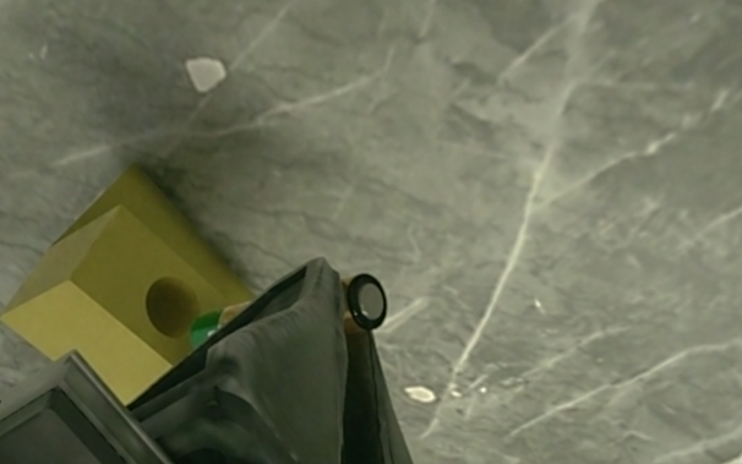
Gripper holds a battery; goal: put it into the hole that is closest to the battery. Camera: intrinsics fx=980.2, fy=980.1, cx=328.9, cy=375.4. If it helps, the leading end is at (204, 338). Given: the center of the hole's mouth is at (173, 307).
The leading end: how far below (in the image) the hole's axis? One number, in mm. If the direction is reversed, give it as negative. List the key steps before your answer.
Leading end at (204, 338), hole at (173, 307)
Gap along the axis ≈ 7.7 mm
Pushed straight in, it lands at (184, 345)
Its miss has a component of 39.8 px down in the image
Scale that way ≈ 4.79 px/mm
Offset = 39.8 / 4.79 = 8.3 mm
Final answer: 8.3
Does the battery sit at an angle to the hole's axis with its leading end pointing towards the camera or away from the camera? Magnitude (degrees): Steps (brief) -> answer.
Leading end at (204, 338)
30 mm back along its center line: (312, 314)
If it were straight, that would be at (295, 306)
The difference has a component of 14.3 px away from the camera
At about 4.13 px/mm, that's 14.3 / 4.13 = 3.5 mm
Its back end leans asin(3.5 / 30) = 7° that way, so its leading end points towards the camera
Final answer: 7° towards
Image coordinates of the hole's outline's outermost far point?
(197, 298)
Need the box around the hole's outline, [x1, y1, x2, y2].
[145, 276, 200, 338]
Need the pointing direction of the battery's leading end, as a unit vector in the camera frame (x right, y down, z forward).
[-0.74, 0.12, 0.66]
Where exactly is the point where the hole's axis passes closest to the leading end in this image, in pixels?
(193, 299)
